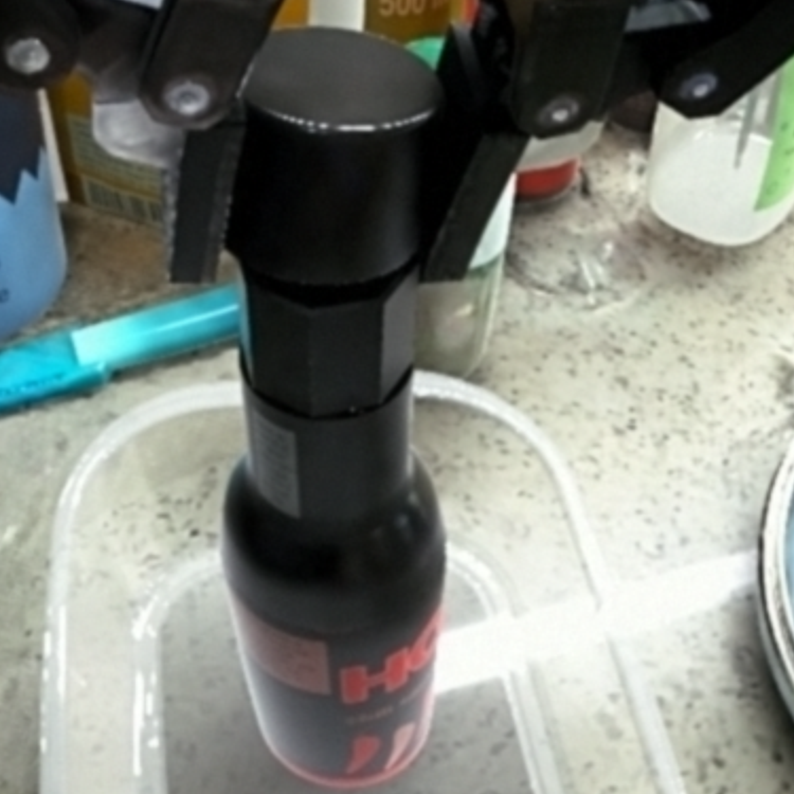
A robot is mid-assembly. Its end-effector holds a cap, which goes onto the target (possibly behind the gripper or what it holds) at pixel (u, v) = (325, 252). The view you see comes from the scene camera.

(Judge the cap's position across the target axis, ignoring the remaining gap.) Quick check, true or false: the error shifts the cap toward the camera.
False
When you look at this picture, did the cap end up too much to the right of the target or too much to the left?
left
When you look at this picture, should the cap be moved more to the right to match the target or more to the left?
right
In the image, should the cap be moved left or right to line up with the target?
Right
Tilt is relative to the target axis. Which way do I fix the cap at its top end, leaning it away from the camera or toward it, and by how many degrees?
Toward the camera, 2°
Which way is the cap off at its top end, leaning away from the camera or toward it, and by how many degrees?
Away from the camera, 2°
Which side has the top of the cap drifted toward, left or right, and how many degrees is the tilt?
Right, 7°
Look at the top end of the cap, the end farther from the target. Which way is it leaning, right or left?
Right
